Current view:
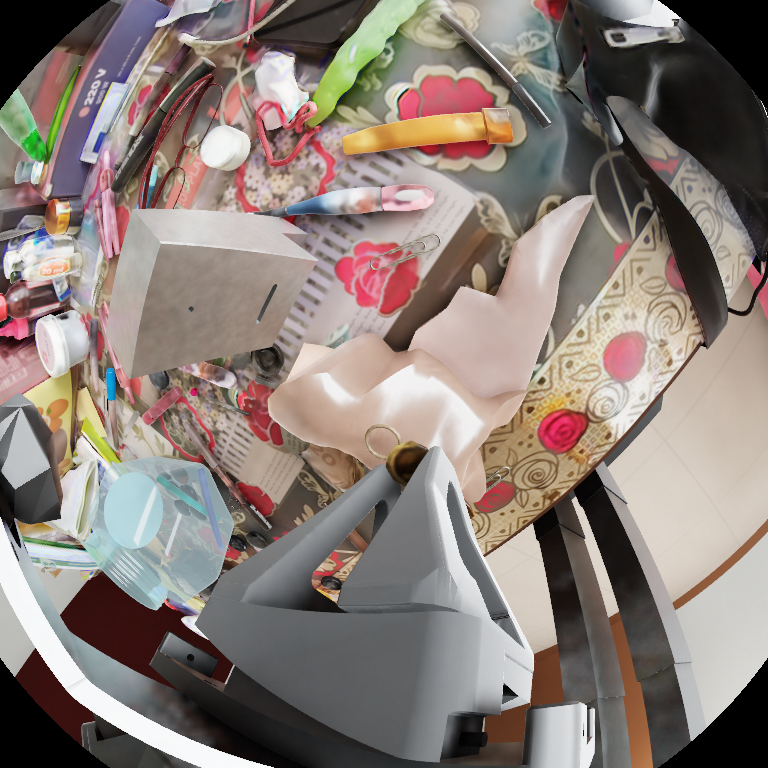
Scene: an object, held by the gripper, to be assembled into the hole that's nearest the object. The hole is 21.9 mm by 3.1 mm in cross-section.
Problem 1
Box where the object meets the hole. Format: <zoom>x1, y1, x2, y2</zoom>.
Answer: <zoom>150, 230, 480, 560</zoom>
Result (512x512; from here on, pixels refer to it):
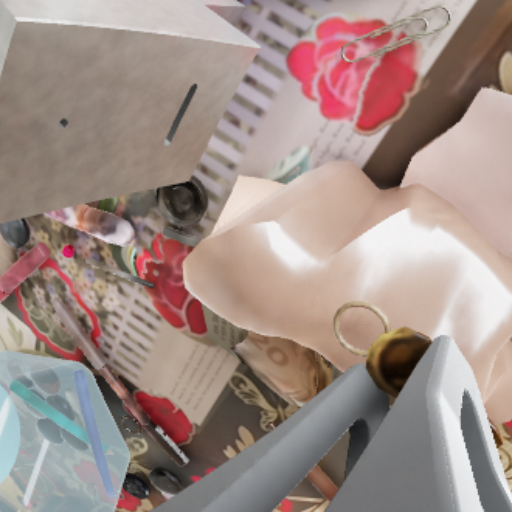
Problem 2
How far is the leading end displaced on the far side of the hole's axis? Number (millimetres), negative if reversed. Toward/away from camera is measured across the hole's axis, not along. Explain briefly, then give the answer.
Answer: Leading end at (338, 309), hole at (180, 115)
Gap along the axis ≈ 72.1 mm
Pushed straight in, it lands at (158, 138)
Its miss has a component of 0.3 px towards the camera
Scale that way ≈ 1.87 px/mm
Offset = 0.3 / 1.87 = 0.2 mm
=> -0.2
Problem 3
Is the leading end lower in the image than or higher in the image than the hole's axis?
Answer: Lower
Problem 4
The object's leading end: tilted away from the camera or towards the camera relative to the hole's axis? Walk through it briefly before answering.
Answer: If it were straight, the object would be seen about 84° from end-on
It's seen about 88° from end-on
Its rear end leans 88 - 84 = 4° away from the camera, so its leading end points towards the camera
=> Towards
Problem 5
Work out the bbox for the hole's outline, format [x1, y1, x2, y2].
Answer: [164, 84, 197, 145]
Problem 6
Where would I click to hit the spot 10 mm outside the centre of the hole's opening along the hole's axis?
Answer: (200, 134)
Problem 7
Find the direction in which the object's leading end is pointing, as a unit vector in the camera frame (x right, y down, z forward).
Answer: [-0.76, -0.65, 0.09]
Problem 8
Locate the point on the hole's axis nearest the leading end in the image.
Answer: (362, 281)
